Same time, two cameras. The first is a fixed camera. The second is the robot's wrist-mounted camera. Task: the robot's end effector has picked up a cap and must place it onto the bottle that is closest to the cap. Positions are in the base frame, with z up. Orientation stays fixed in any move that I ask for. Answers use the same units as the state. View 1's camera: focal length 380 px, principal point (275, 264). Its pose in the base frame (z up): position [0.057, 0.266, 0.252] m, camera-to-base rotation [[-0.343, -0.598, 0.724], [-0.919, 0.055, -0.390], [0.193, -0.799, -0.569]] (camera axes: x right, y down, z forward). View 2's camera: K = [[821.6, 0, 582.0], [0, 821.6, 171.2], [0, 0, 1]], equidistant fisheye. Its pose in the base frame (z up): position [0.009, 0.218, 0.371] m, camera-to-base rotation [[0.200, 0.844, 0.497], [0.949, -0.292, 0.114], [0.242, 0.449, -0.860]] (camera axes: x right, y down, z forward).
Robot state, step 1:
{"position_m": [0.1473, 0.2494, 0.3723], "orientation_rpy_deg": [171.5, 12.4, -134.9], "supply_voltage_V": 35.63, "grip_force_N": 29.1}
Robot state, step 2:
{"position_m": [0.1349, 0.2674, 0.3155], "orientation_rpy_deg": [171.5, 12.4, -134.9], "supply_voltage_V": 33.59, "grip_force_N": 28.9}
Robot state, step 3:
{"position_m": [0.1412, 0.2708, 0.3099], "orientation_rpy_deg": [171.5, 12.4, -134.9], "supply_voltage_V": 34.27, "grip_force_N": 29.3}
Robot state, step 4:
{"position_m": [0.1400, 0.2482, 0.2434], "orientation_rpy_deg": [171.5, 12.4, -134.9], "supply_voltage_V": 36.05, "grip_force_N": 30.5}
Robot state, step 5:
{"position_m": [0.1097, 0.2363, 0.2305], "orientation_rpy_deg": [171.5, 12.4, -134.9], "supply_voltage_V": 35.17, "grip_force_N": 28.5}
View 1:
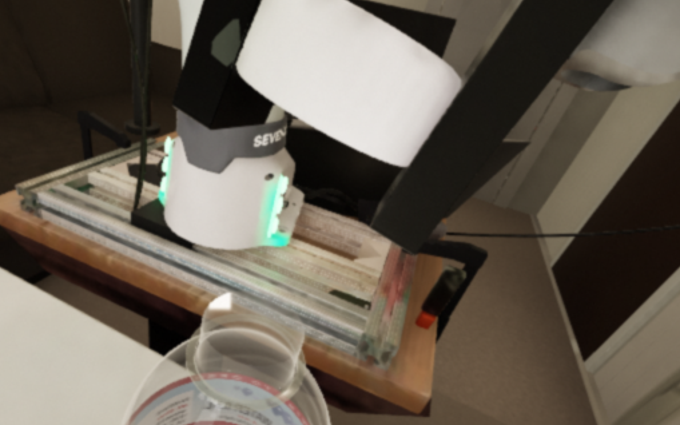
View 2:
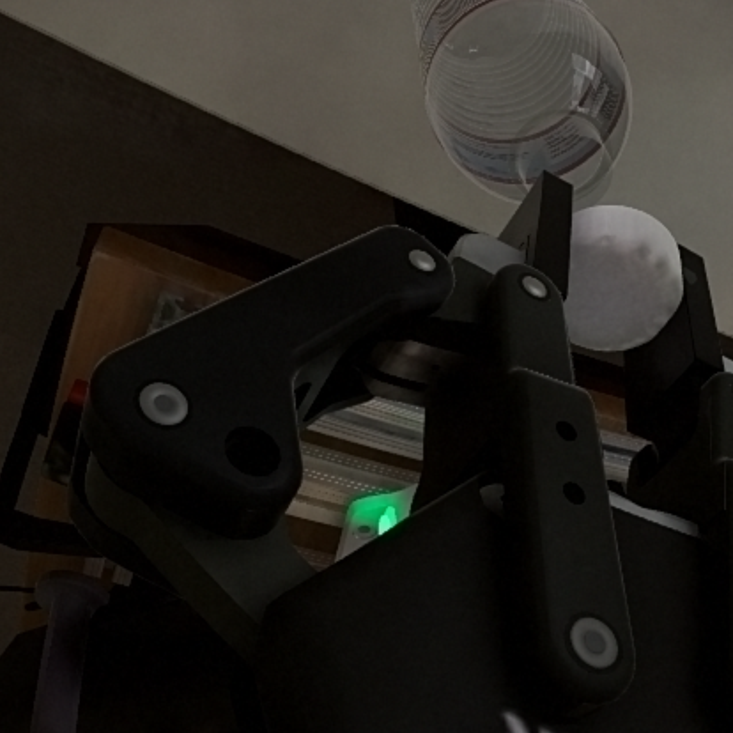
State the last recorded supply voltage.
35.17 V
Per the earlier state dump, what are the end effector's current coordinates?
[0.1097, 0.2363, 0.2305]
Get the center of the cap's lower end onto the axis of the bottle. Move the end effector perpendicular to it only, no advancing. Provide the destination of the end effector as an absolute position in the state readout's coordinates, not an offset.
[0.1138, 0.2381, 0.2305]
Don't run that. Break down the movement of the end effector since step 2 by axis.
[-0.0252, -0.0311, -0.0850]
